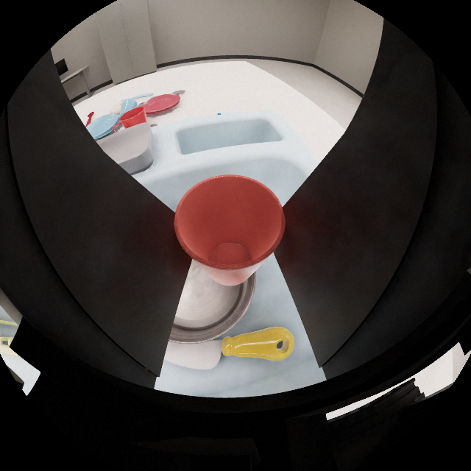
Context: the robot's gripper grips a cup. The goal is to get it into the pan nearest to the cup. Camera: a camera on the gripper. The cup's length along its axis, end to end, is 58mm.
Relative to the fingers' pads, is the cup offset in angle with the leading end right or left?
Left
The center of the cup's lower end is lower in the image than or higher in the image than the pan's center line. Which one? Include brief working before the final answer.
Leading end at (230, 263), pan at (184, 272)
Gap along the axis ≈ 6.8 mm
Pushed straight in, it lands at (229, 265)
Its miss has a component of 8.6 px up in the image
Scale that way ≈ 1.4 px/mm
Offset = 8.6 / 1.4 = 6.1 mm
Answer: Higher
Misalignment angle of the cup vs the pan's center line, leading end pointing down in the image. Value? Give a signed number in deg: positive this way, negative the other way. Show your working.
Leading end at (230, 263)
50 mm back along its center line: (229, 224)
If it were straight, that would be at (232, 231)
The difference has a component of 6.4 px up in the image
At about 2.2 px/mm, that's 6.4 / 2.2 = 2.9 mm
Its tail end leans asin(2.9 / 50) = 3° that way, so its leading end points down in the image
Answer: 3
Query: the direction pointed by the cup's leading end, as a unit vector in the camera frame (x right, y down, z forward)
[-0.02, 0.45, 0.89]
